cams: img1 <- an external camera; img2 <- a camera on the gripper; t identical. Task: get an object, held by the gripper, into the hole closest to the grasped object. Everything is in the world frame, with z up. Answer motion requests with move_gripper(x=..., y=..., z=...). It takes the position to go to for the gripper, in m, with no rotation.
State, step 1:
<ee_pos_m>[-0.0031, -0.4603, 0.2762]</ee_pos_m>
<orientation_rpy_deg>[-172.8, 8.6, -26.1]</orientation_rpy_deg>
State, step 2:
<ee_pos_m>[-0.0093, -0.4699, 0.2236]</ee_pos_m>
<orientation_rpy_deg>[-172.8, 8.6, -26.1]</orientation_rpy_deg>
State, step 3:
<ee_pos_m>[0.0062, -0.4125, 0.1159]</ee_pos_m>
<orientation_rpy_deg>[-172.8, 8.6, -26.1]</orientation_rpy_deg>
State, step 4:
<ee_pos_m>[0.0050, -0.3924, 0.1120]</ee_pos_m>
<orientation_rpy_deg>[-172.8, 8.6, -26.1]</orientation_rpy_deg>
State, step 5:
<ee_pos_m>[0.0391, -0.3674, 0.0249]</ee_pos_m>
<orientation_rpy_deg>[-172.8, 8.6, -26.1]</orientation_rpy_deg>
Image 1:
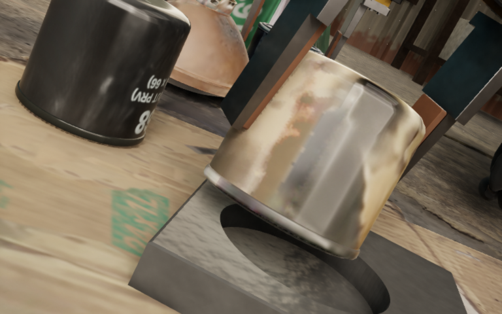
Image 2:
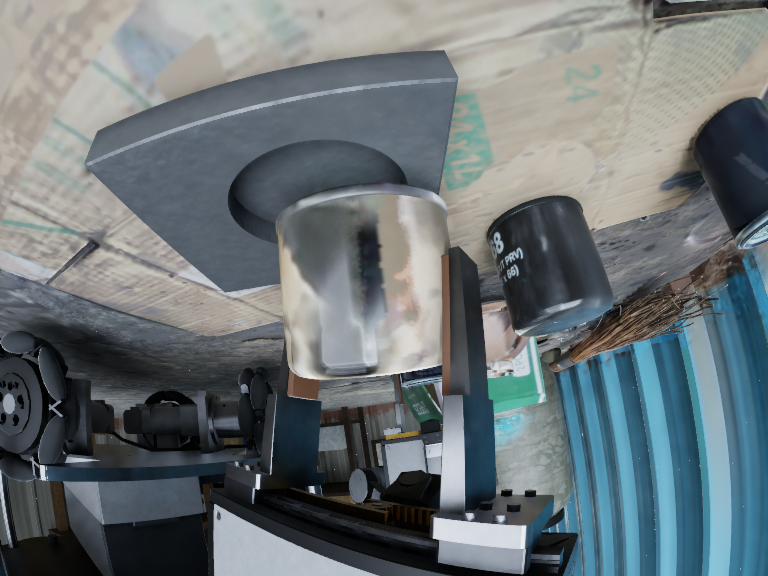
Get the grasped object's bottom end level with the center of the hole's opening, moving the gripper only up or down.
move_gripper(x=0.0391, y=-0.3674, z=0.0182)
